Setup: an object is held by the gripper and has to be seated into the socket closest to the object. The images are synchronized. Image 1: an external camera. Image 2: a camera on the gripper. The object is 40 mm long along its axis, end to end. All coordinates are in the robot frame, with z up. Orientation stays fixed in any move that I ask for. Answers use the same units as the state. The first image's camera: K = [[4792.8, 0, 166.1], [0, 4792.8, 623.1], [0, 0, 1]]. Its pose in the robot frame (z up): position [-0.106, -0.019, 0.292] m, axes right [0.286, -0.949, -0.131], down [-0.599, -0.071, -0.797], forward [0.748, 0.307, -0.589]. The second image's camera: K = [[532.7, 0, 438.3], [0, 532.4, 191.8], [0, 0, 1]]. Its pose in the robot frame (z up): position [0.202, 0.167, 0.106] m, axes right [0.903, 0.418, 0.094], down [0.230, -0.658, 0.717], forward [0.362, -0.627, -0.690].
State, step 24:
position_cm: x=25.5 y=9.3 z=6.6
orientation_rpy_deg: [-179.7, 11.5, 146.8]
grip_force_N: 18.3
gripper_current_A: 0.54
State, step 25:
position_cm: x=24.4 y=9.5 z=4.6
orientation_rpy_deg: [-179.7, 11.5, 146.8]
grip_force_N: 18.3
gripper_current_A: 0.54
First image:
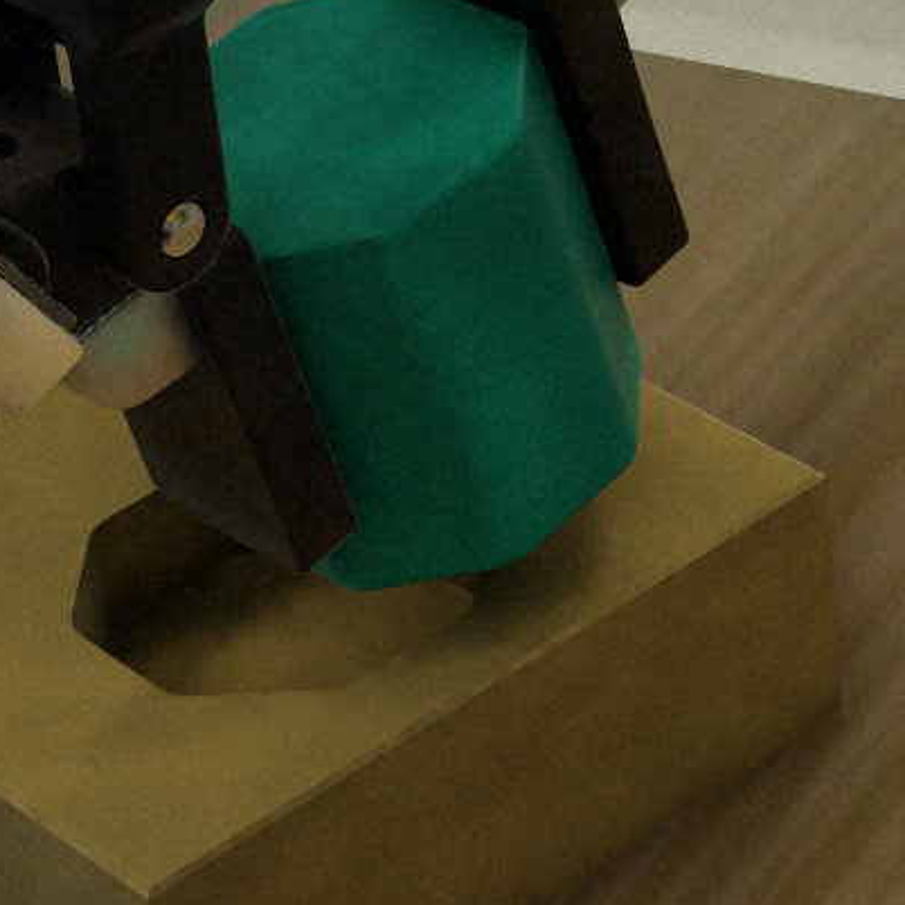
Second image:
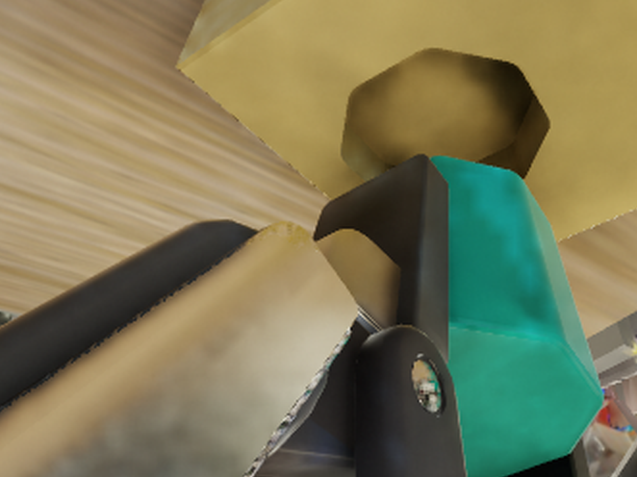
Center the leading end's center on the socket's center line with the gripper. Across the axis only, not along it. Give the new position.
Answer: x=23.6 y=11.0 z=4.6

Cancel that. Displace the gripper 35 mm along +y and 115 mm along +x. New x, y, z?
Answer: x=35.9 y=13.0 z=4.6
